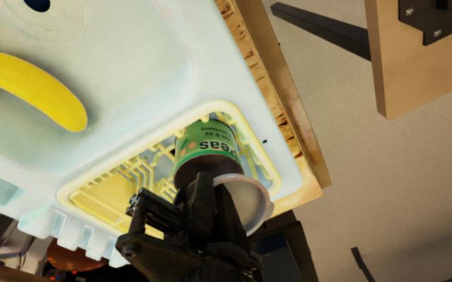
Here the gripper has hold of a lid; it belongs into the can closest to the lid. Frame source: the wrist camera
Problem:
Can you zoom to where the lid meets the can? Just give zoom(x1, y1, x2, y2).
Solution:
zoom(120, 110, 280, 270)
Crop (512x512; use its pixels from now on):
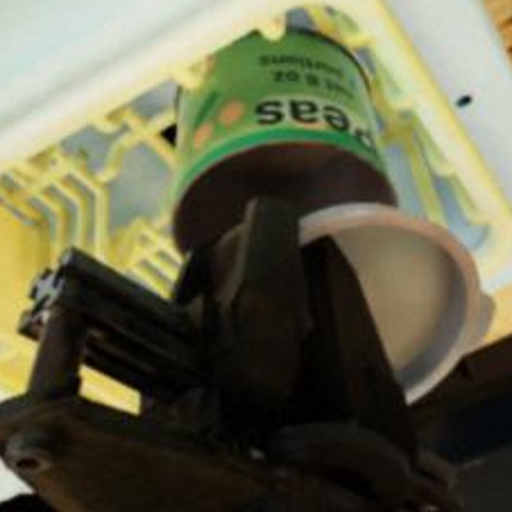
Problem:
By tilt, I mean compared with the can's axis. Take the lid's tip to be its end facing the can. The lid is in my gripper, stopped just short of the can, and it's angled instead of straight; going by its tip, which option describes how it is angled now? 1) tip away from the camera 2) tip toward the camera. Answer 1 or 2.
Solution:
1
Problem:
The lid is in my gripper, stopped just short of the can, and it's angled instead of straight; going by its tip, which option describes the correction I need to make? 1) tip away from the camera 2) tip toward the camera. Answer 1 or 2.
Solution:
2
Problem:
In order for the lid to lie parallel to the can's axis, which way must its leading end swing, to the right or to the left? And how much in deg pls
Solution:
8° right
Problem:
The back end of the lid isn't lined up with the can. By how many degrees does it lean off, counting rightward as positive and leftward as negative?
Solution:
+8°
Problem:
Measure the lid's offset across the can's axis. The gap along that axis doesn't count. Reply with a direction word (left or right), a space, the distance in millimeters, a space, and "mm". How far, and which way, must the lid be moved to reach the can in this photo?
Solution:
left 12 mm
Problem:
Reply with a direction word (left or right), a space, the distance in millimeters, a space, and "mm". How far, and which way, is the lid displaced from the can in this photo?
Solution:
right 12 mm
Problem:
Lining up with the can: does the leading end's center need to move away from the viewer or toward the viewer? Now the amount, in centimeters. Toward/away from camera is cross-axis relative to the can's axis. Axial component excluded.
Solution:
0.2 cm toward
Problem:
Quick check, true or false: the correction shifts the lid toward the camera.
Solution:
True
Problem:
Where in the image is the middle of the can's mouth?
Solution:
(286, 225)
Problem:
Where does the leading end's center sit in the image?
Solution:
(344, 301)
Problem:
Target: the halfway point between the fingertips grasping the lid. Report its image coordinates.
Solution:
(271, 246)
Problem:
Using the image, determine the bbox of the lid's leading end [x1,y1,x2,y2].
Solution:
[229, 202, 452, 388]
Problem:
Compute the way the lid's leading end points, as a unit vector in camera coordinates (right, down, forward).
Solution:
[-0.25, -0.40, 0.88]
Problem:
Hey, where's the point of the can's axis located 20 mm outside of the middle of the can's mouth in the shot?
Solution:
(292, 282)
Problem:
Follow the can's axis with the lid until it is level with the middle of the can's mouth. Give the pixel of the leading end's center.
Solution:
(331, 223)
